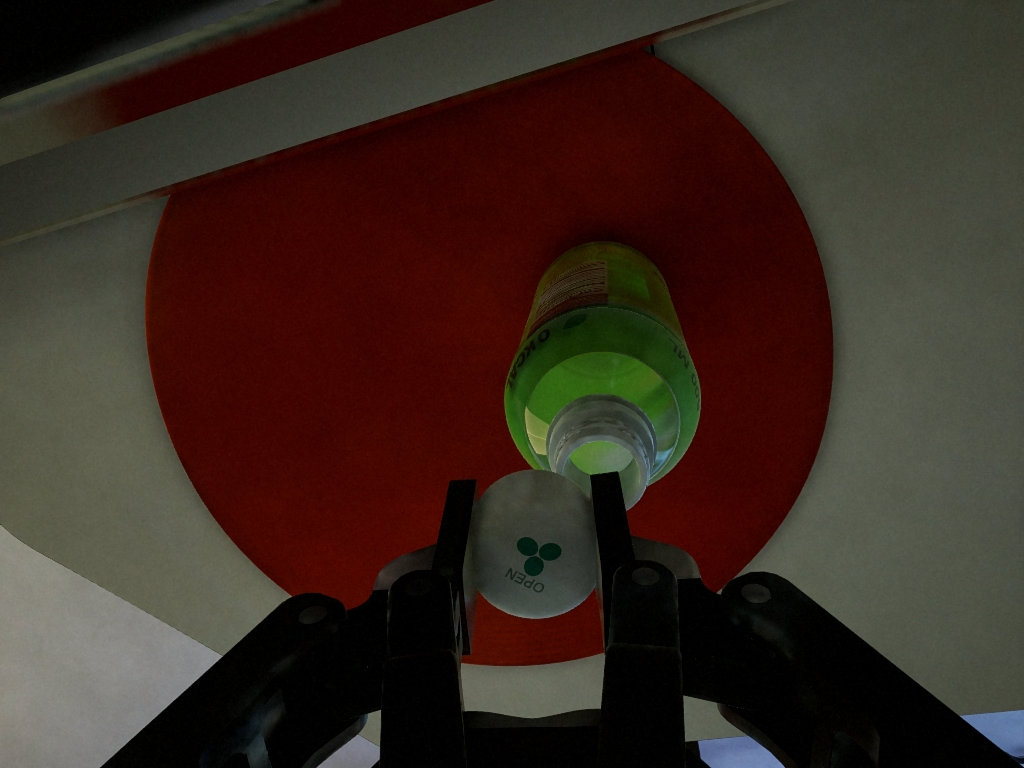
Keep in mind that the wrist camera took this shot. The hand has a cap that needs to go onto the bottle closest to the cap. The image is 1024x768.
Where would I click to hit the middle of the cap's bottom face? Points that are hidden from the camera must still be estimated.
(534, 524)

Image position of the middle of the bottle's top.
(601, 476)

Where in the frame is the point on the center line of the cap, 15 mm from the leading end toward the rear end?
(535, 557)

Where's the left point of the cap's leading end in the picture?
(472, 521)

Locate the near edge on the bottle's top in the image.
(605, 433)

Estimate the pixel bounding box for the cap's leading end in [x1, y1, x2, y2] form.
[472, 467, 597, 579]

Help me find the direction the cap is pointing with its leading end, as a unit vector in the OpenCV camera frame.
[0.02, -0.31, 0.95]

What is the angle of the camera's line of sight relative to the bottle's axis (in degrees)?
26 degrees

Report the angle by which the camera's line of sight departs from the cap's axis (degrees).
28 degrees

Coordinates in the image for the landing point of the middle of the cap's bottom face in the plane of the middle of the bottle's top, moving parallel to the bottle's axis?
(543, 474)

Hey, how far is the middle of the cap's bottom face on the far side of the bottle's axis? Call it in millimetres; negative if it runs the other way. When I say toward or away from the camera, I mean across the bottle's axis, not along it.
0.9

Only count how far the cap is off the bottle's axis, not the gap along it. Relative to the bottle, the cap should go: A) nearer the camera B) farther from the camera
A

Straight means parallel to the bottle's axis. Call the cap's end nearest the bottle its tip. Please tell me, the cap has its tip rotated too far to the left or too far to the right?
Too far to the left.
